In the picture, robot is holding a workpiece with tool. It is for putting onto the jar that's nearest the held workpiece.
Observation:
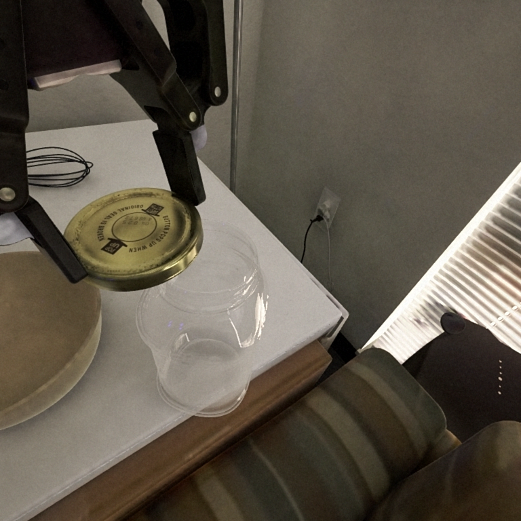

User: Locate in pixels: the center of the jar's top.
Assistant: x=206, y=251
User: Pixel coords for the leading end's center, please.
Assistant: x=139, y=239
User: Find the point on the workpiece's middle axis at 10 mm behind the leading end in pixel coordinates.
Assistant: x=134, y=225
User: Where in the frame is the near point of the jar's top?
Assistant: x=216, y=293
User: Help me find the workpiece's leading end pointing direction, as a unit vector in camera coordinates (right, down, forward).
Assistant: [-0.06, 0.65, 0.76]
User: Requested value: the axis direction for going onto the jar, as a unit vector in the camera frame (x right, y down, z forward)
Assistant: [-0.13, 0.68, 0.72]
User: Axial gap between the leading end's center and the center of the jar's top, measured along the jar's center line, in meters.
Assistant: 0.0045 m
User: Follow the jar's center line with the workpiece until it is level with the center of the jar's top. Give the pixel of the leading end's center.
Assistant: x=141, y=245
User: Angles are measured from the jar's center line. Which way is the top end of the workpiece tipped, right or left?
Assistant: It's tipped left.
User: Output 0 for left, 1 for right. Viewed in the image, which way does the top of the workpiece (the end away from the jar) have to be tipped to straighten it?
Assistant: 1
